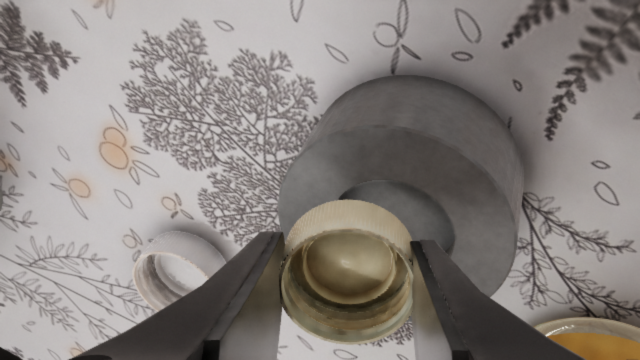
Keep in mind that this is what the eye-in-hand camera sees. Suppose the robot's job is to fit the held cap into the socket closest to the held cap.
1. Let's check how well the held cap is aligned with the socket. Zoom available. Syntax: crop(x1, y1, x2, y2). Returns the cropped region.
crop(230, 0, 570, 340)
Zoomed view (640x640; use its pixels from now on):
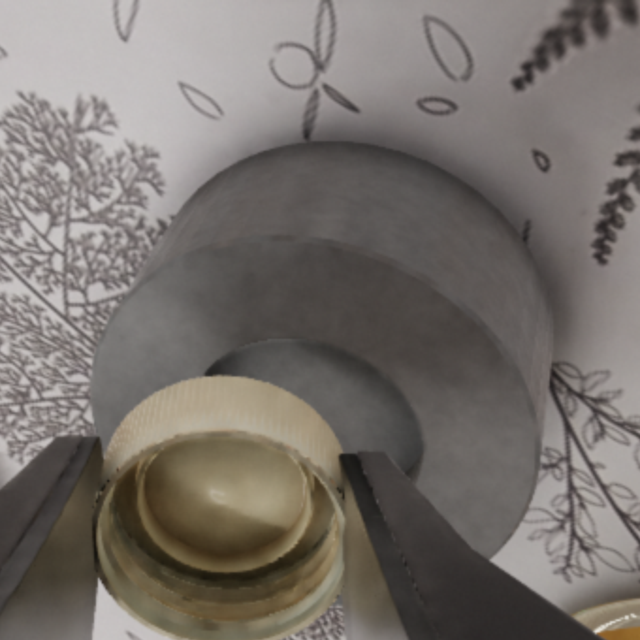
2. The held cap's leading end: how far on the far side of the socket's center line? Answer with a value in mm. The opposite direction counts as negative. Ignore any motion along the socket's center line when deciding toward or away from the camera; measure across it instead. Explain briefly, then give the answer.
Leading end at (224, 481), socket at (303, 439)
Gap along the axis ≈ 19.4 mm
Pushed straight in, it lands at (262, 392)
Its miss has a component of 28.3 px closer to the camera
Scale that way ≈ 5.74 px/mm
Offset = 28.3 / 5.74 = 4.9 mm
Final answer: -4.9
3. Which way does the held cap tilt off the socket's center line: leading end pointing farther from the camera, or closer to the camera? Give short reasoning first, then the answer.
Leading end at (224, 481)
10 mm back along its center line: (222, 528)
If it were straight, that would be at (202, 534)
The difference has a component of 11.0 px closer to the camera
At about 6.17 px/mm, that's 11.0 / 6.17 = 1.8 mm
Its back end leans asin(1.8 / 10) = 10° that way, so its leading end points farther from the camera
Final answer: farther
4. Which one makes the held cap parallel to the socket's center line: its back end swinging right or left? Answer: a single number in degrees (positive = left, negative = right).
11
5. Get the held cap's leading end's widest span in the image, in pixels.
246 px
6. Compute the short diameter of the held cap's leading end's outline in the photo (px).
206 px
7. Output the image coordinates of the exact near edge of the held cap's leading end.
(259, 377)
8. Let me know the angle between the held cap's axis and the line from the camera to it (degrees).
33°
